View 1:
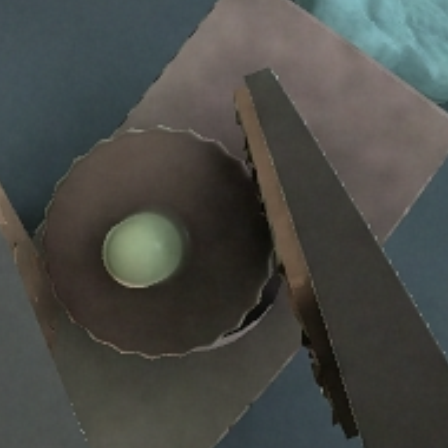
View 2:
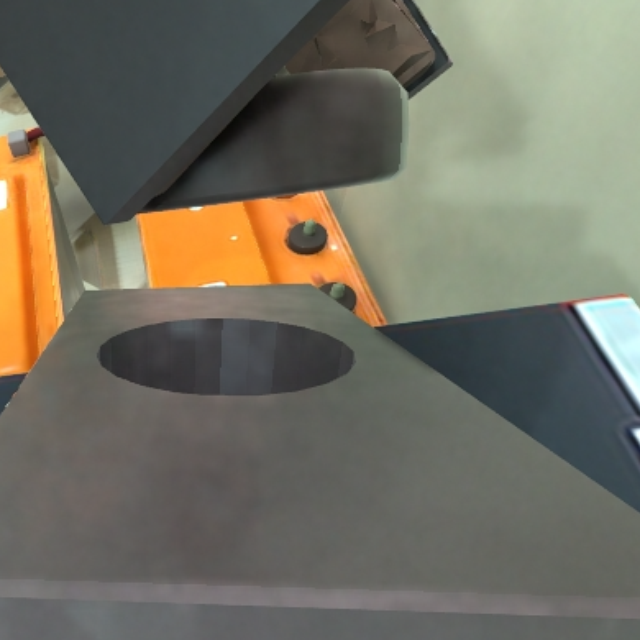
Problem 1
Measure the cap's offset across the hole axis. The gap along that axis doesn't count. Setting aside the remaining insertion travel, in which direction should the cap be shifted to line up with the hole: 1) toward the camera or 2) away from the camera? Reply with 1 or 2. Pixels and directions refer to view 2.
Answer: 2
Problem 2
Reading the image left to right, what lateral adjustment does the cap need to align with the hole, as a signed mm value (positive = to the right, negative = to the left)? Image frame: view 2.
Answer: -2.3 mm
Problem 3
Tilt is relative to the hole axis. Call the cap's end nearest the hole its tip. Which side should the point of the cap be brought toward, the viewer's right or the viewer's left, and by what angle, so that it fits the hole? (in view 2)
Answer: The viewer's left, 5°
